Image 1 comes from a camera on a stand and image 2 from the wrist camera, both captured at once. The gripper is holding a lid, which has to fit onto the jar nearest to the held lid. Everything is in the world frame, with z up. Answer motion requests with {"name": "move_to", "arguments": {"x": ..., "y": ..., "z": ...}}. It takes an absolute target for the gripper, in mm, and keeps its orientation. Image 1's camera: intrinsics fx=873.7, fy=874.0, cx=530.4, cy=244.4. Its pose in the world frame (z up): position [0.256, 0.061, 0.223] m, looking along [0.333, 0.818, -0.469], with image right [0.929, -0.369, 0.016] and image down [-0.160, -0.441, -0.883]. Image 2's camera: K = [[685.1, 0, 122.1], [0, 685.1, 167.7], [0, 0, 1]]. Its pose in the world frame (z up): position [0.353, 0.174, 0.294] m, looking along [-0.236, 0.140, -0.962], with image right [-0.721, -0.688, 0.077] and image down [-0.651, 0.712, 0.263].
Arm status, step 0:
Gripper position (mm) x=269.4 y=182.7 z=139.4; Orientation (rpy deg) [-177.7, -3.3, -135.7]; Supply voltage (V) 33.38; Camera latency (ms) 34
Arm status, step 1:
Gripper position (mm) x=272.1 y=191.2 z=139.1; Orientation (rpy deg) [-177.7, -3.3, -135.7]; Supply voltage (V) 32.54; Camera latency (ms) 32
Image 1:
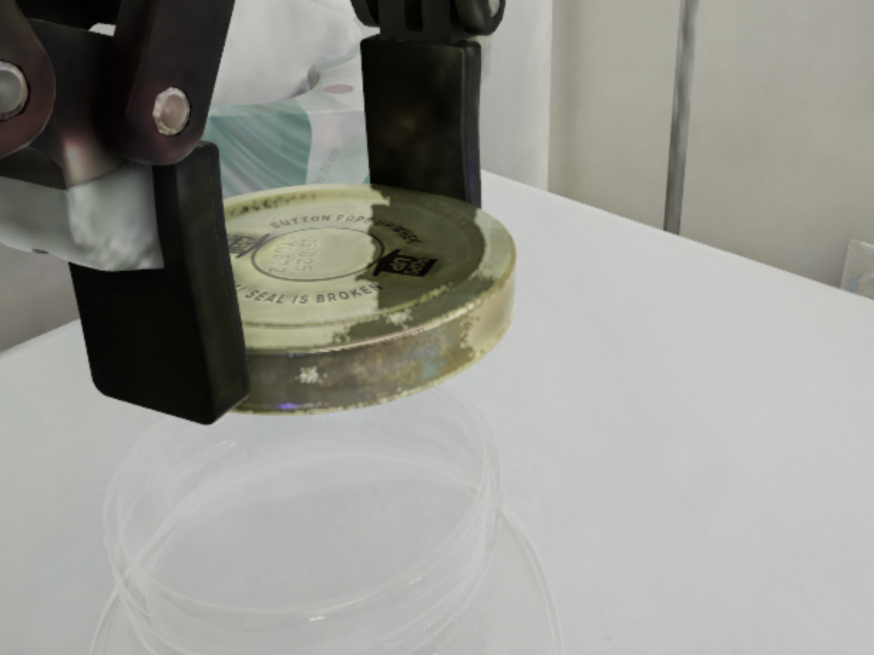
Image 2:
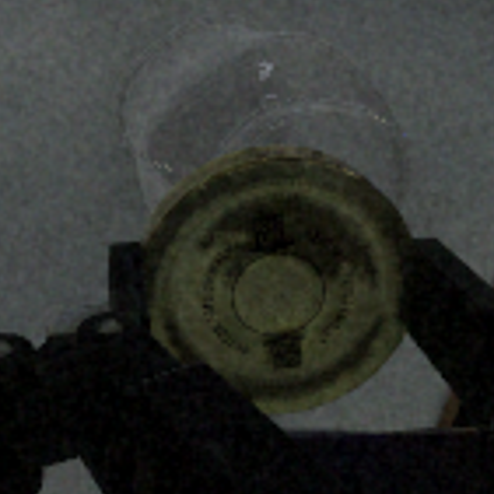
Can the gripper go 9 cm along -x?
{"name": "move_to", "arguments": {"x": 182.1, "y": 191.2, "z": 139.1}}
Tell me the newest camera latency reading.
32 ms
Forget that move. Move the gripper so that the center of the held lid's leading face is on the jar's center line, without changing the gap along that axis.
{"name": "move_to", "arguments": {"x": 264.4, "y": 171.4, "z": 139.1}}
